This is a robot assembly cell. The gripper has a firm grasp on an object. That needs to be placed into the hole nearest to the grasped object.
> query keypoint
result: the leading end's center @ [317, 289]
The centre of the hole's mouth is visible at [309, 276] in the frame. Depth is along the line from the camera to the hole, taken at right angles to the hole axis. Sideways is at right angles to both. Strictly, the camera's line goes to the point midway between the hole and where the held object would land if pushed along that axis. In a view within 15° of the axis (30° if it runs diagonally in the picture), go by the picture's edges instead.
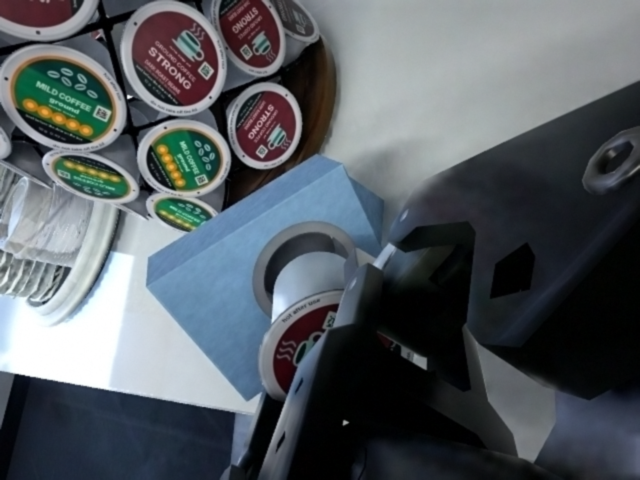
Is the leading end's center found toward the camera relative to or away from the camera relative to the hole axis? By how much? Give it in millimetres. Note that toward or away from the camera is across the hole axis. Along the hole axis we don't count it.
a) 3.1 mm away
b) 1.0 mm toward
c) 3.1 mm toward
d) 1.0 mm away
a
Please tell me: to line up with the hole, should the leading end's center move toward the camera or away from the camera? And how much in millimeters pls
Toward, 3.1 mm
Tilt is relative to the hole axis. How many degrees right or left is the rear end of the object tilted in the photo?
11° left.
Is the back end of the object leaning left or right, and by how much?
Left, 11°
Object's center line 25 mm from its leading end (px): [327, 324]
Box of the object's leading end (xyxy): [274, 250, 359, 325]
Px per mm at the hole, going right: 2.3
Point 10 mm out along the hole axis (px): [317, 286]
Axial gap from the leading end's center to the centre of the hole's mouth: 7.1 mm
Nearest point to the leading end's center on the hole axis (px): [315, 283]
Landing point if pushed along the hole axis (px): [311, 282]
